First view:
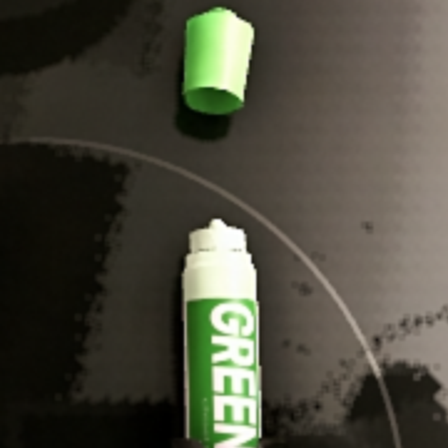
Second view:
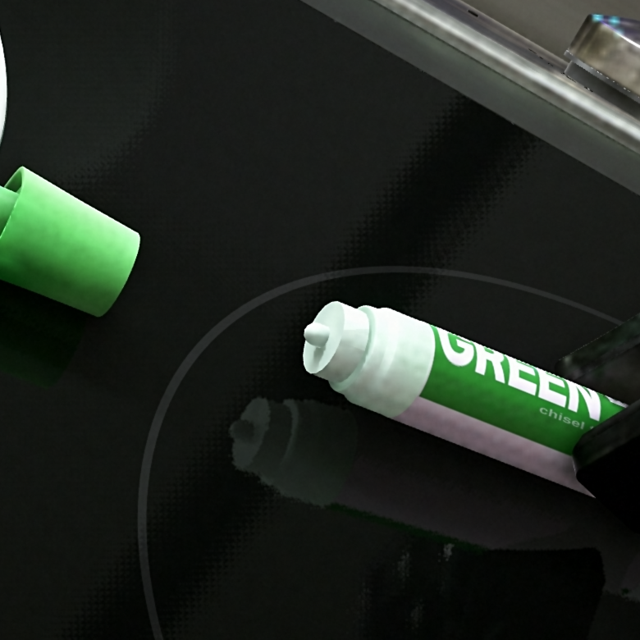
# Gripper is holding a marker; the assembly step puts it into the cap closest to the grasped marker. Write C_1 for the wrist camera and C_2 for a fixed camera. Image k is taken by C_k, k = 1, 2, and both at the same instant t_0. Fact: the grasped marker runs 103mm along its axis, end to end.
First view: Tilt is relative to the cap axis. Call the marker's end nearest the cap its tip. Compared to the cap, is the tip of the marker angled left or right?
Left.

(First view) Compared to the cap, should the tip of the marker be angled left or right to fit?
Right.

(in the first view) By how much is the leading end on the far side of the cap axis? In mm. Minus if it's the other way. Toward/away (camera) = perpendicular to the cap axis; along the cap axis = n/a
-3

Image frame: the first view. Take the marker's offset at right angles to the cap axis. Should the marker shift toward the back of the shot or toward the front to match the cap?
Toward the back

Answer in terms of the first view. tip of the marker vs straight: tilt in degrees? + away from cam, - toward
-3°

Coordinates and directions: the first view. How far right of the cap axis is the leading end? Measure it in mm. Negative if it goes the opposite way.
4

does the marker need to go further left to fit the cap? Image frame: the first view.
yes
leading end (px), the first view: (216, 219)
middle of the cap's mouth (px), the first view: (212, 101)
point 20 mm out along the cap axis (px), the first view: (204, 168)
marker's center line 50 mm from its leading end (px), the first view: (223, 422)
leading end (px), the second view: (305, 330)
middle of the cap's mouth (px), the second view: (117, 275)
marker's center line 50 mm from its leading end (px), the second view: (539, 422)
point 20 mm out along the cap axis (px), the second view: (219, 324)
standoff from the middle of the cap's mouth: 35 mm
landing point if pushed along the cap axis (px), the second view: (130, 245)
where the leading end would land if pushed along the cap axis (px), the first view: (229, 97)
